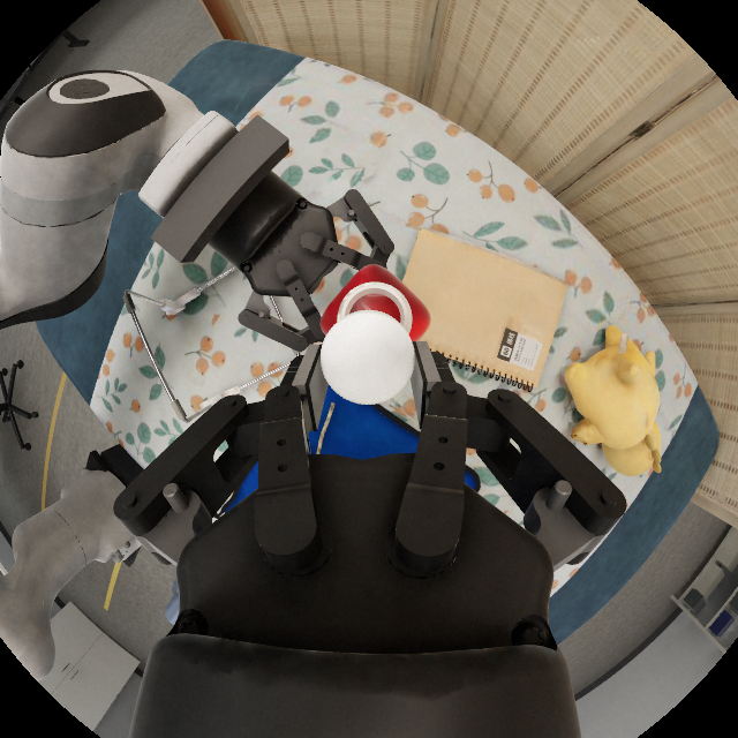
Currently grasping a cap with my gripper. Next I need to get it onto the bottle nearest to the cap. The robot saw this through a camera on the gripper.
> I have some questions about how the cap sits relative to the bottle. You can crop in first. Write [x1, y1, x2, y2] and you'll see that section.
[260, 220, 500, 460]
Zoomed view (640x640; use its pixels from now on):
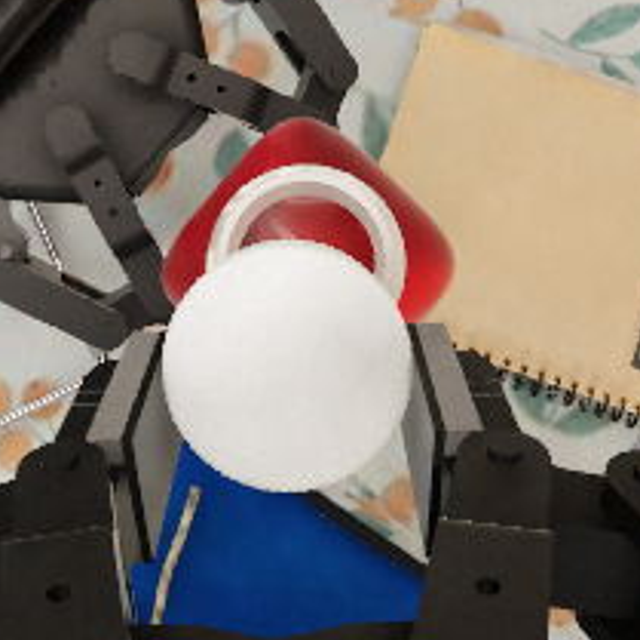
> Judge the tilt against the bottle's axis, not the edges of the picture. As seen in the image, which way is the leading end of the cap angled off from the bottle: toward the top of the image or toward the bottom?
top
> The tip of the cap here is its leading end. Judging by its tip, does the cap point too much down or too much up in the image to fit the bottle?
up
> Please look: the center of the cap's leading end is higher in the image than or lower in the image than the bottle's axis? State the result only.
Lower
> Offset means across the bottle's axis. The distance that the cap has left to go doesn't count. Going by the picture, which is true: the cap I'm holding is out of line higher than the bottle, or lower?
lower
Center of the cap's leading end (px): (289, 355)
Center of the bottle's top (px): (305, 259)
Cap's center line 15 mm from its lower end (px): (287, 371)
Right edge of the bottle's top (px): (396, 260)
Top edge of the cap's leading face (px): (289, 238)
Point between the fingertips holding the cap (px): (289, 389)
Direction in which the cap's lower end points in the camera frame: [0.02, -0.22, 0.98]
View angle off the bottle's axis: 3.0°
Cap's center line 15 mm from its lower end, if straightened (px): (286, 361)
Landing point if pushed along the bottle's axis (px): (290, 352)
